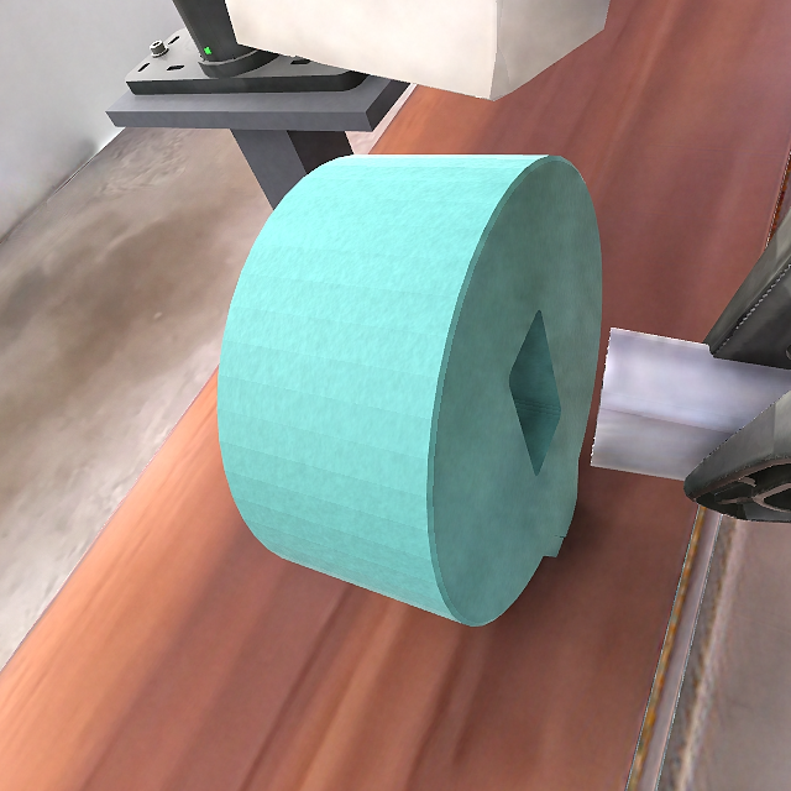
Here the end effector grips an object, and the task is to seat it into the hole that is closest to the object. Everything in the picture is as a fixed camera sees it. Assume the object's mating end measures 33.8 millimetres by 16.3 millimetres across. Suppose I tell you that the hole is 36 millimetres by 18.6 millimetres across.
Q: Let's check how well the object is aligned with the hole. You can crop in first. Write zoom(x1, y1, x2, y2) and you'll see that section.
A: zoom(421, 190, 791, 560)
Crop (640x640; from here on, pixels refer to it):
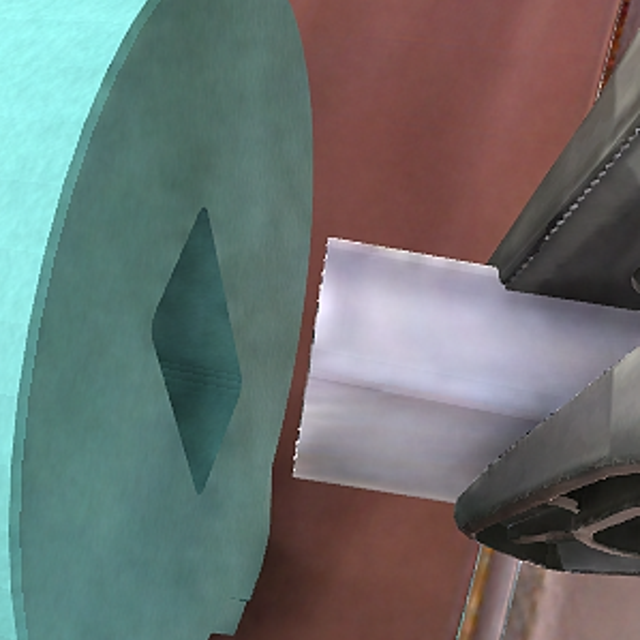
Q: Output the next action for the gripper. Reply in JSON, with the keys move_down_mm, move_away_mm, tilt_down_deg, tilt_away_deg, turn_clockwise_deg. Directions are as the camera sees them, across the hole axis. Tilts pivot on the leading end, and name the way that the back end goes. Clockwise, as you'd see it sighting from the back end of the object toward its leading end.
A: {"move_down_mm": 1.4, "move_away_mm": -2.3, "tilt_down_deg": 2, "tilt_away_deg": -13, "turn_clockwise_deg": 9}
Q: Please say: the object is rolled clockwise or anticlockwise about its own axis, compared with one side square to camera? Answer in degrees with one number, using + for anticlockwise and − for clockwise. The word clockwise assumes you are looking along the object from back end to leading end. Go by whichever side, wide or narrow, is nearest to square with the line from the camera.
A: -26
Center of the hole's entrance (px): [201, 359]
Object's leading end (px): [309, 366]
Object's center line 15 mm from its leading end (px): [446, 385]
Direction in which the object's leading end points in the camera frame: [-0.95, -0.14, 0.28]
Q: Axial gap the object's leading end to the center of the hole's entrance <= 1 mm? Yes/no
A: No
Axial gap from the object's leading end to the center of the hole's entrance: 12 mm
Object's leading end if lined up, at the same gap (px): [302, 377]
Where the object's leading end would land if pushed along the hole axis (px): [209, 349]
